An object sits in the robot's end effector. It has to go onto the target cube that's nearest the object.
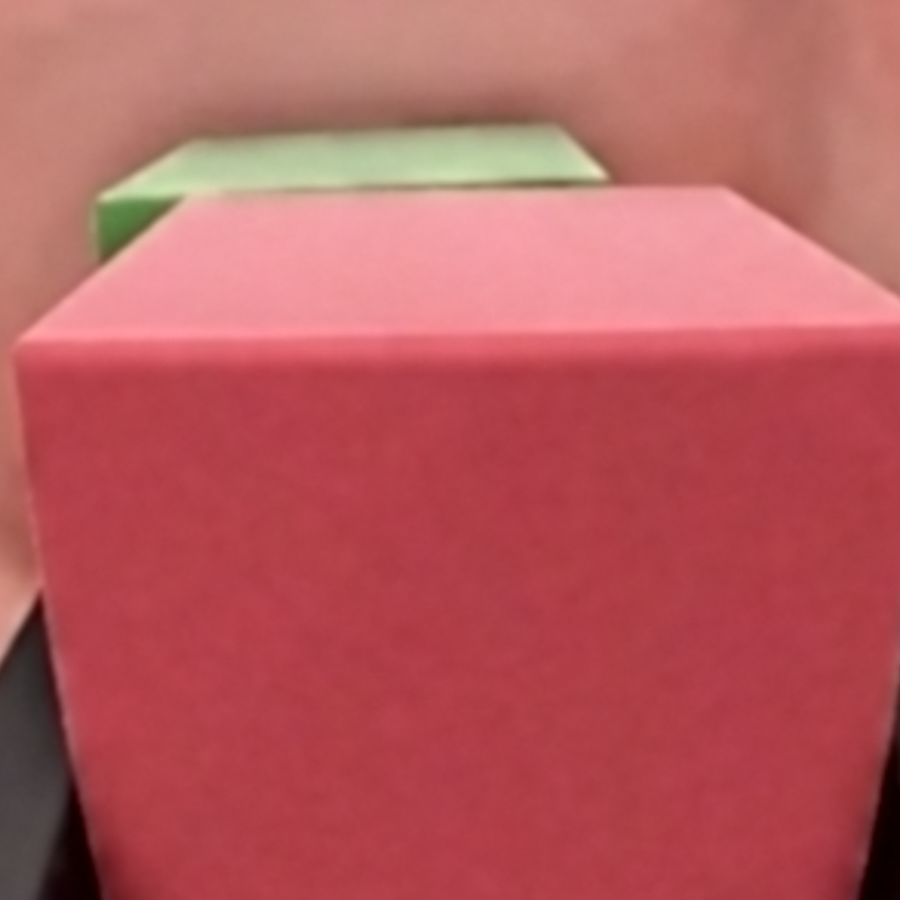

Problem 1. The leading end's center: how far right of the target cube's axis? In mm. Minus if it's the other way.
9.7

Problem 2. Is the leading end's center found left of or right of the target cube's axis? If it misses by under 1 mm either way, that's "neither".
Right

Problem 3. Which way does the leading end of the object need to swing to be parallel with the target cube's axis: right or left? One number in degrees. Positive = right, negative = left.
0.4

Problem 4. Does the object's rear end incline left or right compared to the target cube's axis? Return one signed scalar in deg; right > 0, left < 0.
0.4

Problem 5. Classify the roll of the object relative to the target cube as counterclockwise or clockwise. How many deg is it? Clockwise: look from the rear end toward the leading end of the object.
Clockwise, 1.5°

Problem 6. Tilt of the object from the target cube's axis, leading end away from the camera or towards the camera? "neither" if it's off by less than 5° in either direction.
neither

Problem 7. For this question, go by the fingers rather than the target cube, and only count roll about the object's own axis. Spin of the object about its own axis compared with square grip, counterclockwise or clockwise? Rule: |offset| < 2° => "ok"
ok

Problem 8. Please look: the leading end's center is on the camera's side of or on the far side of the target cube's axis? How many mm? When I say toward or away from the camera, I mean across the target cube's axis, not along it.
Camera's side, 0.9 mm
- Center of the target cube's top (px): [361, 439]
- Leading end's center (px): [461, 448]
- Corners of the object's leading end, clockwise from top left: [186, 194], [727, 186], [701, 659], [225, 672]
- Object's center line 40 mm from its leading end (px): [479, 666]
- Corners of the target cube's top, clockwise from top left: [85, 198], [615, 174], [614, 647], [146, 661]
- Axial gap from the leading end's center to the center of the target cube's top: 3.2 mm
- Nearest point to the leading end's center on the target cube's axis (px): [359, 451]
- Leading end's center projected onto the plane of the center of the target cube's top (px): [460, 436]
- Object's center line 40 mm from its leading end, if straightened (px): [475, 670]
